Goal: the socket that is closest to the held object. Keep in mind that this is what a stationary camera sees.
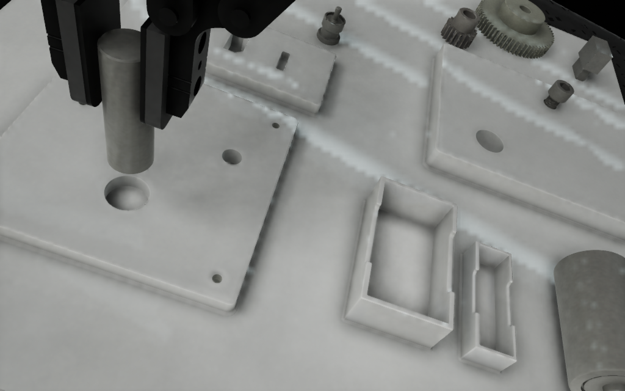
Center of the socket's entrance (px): (127, 192)
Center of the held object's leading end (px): (130, 158)
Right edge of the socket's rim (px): (149, 193)
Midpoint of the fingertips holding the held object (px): (130, 81)
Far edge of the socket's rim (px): (128, 175)
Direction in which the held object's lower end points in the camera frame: [-0.23, 0.62, 0.75]
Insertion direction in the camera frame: [-0.29, 0.59, 0.75]
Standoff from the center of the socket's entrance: 25.5 mm
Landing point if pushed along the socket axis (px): (128, 199)
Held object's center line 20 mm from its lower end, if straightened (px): (132, 119)
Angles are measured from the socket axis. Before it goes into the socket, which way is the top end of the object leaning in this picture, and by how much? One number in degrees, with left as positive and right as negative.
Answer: 3.0°
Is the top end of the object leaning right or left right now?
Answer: Left
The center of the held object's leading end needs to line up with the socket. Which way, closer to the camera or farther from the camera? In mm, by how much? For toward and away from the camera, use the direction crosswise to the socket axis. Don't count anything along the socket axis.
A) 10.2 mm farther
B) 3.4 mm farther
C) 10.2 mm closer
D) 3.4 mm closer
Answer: B
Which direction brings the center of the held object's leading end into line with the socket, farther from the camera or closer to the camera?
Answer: Farther
